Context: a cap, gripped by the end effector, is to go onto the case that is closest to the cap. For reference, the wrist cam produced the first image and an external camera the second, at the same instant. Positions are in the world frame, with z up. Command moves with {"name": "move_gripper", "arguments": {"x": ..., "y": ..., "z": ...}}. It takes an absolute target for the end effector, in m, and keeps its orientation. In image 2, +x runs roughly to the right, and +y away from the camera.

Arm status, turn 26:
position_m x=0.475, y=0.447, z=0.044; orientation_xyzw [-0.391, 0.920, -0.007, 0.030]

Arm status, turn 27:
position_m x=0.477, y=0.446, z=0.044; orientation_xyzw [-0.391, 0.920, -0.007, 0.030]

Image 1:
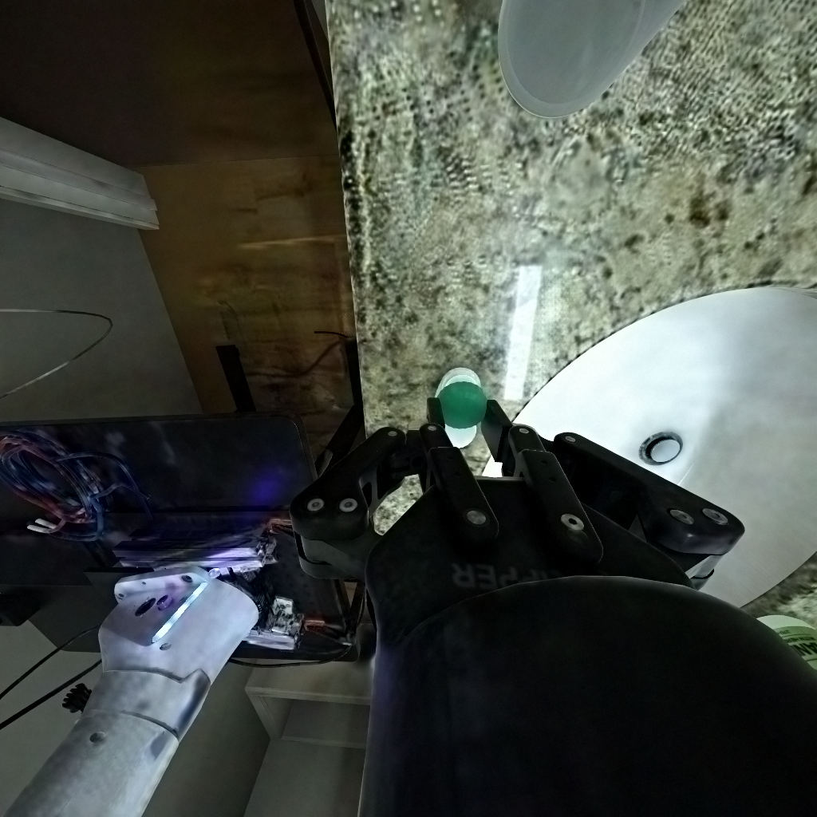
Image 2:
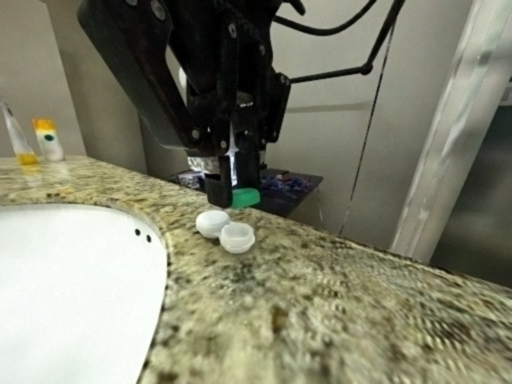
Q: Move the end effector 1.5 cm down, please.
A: {"name": "move_gripper", "arguments": {"x": 0.477, "y": 0.446, "z": 0.029}}
